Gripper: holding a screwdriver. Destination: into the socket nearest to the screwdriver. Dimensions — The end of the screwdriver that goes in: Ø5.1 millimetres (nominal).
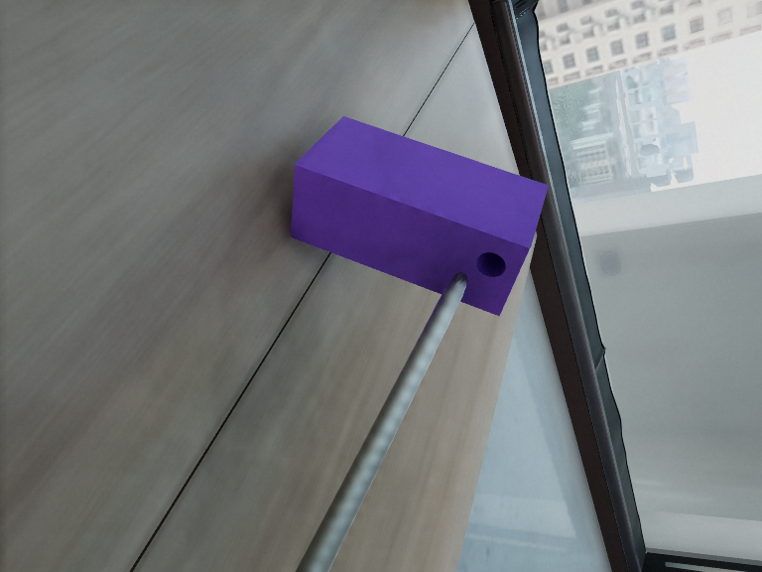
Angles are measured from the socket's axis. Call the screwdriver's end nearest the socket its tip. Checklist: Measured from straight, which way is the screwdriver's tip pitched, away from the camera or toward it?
The tip is pitched 2° toward the camera.
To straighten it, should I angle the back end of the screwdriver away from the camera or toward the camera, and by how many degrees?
Toward the camera, 2 degrees
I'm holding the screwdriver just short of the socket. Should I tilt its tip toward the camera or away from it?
Away from the camera.
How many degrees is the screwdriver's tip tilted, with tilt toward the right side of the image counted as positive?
3°
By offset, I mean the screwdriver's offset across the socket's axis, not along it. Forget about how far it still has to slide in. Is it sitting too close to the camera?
No
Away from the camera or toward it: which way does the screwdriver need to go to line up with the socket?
toward
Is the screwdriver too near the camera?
No
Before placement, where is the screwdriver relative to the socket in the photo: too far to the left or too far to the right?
It's too far to the left.
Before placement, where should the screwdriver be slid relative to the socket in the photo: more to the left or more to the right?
It should be slid more to the right.
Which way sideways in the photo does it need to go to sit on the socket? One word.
right
